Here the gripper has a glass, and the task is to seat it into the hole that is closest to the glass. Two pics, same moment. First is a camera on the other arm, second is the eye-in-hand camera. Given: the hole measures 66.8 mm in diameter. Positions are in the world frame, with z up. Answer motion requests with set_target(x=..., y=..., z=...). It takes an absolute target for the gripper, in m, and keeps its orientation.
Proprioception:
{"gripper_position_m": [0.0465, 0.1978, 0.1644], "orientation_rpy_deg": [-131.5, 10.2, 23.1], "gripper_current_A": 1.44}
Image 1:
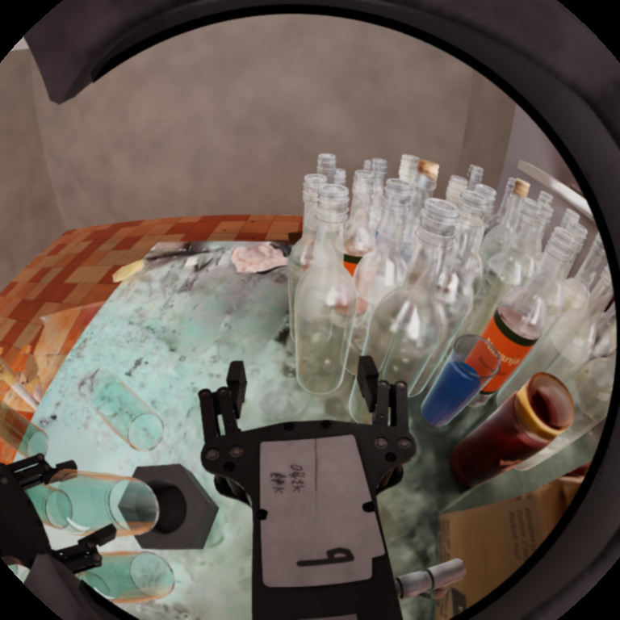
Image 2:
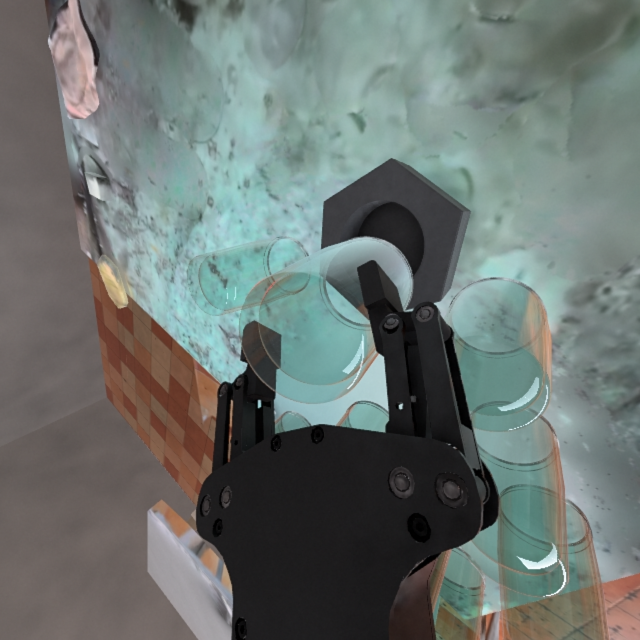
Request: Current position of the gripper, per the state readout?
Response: [0.0465, 0.1978, 0.1644]

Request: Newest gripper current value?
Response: 1.44 A
